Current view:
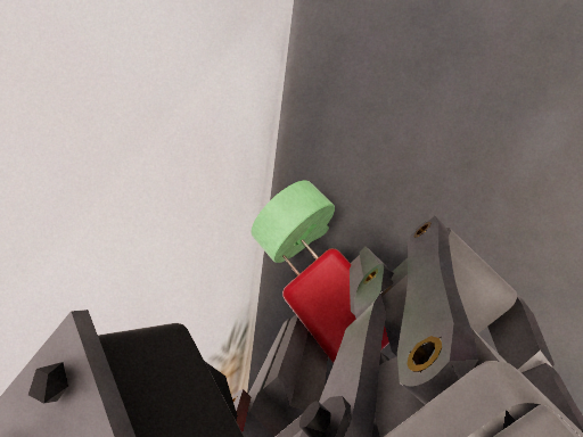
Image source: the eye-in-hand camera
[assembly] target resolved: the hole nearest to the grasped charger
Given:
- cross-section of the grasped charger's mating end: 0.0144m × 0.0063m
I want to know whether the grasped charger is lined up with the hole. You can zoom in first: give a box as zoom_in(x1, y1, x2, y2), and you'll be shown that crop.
zoom_in(240, 190, 380, 330)
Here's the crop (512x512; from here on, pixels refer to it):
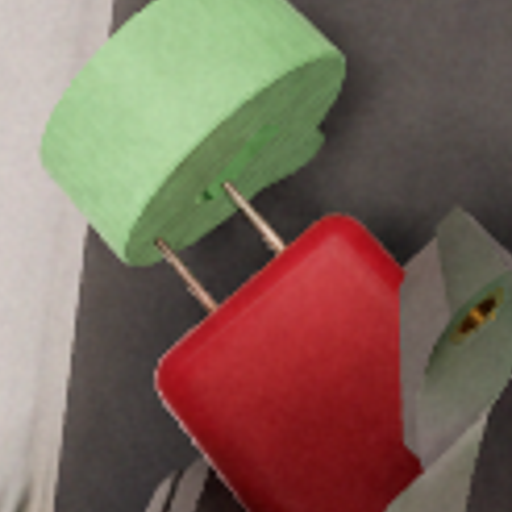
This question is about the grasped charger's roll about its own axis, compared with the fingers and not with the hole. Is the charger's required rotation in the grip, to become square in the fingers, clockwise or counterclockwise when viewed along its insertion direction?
Counterclockwise
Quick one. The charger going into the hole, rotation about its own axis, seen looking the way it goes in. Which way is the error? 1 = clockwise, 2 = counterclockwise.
1
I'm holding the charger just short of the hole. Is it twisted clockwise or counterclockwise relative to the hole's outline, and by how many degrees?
Clockwise, 23 degrees.
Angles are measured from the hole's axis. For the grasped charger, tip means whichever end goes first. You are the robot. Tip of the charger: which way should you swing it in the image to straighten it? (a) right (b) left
b
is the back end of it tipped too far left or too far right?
left
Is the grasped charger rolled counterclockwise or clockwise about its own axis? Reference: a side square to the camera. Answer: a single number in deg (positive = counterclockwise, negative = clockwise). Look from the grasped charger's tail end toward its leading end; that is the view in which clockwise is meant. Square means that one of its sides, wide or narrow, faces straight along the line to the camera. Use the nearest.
-1
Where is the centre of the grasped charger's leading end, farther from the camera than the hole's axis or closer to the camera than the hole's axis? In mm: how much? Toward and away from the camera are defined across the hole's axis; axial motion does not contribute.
Unclear from this view: probably between 6.0 mm closer and 5.0 mm farther. A closer look or another angle would help.
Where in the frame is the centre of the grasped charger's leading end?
(193, 214)
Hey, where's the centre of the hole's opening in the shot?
(238, 164)
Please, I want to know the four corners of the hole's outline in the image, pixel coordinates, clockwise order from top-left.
(262, 125), (281, 125), (215, 199), (194, 202)
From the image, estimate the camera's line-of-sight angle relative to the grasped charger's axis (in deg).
72°
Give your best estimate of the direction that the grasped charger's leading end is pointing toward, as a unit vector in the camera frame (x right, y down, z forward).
[-0.62, -0.69, 0.38]
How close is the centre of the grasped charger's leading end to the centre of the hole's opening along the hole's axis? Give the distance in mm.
1.8 mm
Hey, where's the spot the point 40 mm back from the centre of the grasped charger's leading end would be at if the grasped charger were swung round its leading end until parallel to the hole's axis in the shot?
(388, 428)
